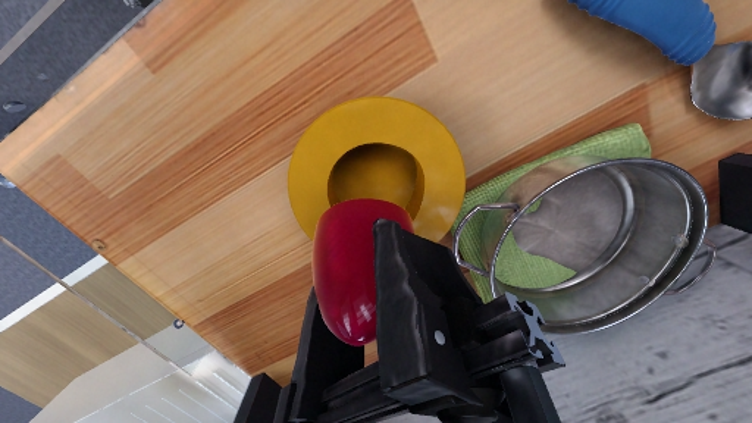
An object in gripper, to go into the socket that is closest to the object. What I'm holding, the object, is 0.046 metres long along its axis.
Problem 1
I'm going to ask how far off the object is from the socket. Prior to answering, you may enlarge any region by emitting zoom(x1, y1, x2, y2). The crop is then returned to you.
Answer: zoom(150, 60, 500, 410)
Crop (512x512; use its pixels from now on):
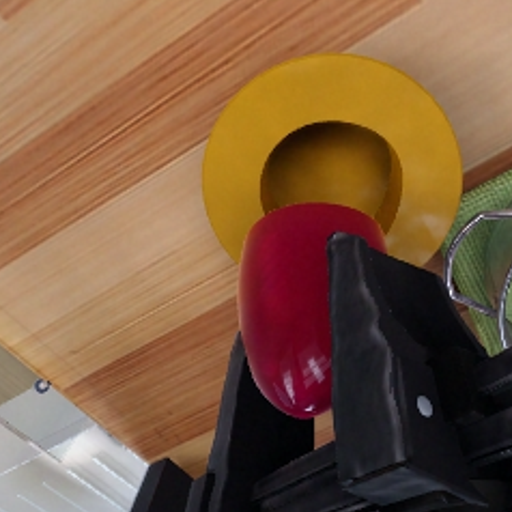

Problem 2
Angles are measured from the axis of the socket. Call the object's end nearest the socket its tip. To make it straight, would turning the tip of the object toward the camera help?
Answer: No

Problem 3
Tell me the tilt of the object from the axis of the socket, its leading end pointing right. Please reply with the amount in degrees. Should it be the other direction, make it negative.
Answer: 0

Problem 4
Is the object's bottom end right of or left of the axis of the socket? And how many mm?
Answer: left, 5.7 mm

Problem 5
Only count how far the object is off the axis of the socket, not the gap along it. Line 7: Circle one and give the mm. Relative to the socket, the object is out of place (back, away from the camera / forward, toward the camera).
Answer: Back, away from the camera, 15.6 mm

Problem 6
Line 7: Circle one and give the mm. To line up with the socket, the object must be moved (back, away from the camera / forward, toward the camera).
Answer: Forward, toward the camera, 15.6 mm

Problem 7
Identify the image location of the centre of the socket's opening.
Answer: (333, 195)

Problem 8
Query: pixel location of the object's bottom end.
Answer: (316, 255)

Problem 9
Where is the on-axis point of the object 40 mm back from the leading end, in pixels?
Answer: (319, 395)

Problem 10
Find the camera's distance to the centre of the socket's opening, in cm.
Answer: 11.1 cm

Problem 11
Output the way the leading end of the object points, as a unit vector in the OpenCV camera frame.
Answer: [-0.05, -0.69, 0.72]

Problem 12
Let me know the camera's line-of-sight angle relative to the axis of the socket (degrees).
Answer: 20°

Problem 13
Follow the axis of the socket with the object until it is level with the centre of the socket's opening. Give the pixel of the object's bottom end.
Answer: (316, 243)
